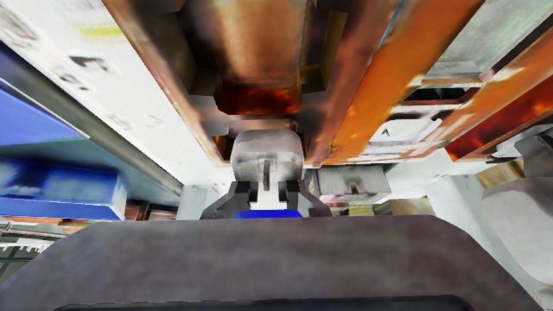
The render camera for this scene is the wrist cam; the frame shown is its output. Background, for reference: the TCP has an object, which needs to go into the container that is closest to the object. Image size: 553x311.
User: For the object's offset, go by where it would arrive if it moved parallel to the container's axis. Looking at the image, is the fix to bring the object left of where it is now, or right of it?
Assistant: The fix is to bring it left.

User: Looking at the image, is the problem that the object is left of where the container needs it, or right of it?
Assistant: It's right of it.

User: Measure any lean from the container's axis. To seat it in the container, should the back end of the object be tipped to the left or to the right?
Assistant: right

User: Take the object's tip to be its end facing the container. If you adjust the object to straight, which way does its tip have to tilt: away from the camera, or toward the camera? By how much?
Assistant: Toward the camera, 17 degrees

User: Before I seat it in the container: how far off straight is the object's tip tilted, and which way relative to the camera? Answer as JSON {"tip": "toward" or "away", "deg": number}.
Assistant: {"tip": "away", "deg": 17}

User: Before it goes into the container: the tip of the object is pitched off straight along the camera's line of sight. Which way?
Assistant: Away from the lens
